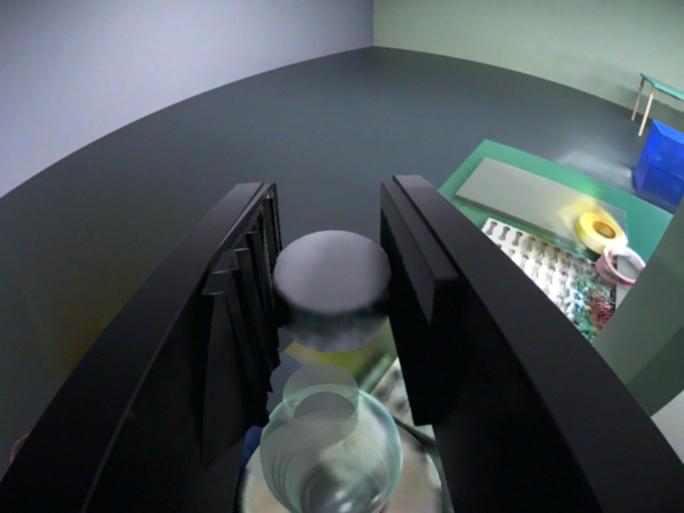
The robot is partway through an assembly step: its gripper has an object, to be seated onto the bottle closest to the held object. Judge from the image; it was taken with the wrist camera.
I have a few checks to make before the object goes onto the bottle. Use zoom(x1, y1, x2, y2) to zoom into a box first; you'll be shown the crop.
zoom(160, 190, 440, 470)
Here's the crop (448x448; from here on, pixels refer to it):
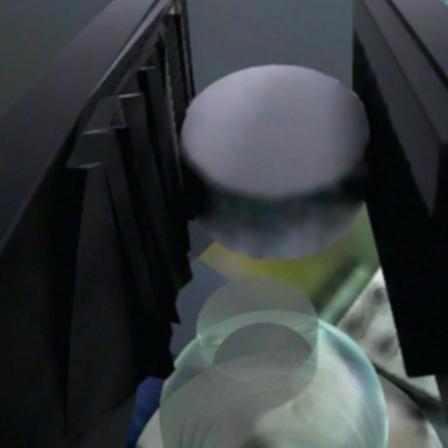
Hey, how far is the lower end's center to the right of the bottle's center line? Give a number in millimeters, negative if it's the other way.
5.6
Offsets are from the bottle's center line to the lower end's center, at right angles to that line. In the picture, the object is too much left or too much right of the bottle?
Too much right
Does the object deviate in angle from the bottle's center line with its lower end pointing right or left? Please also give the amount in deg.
0°
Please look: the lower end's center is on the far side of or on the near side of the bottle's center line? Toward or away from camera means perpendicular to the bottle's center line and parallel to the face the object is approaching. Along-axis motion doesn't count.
far side
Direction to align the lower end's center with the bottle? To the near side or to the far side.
near side
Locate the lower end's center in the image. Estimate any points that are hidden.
(278, 190)
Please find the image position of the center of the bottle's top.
(257, 326)
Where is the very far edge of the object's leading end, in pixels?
(270, 130)
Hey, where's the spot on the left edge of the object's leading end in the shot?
(191, 198)
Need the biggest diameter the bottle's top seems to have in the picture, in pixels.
123
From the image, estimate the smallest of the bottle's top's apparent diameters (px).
107
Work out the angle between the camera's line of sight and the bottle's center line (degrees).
26
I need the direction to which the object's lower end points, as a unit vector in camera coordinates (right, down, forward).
[0.01, 0.73, 0.68]
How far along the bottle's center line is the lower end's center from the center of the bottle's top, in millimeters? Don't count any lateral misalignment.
30.1 mm
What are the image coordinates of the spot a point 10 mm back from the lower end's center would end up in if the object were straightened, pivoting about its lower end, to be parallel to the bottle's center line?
(275, 142)
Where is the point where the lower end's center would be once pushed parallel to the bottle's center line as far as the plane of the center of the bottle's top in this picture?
(284, 293)
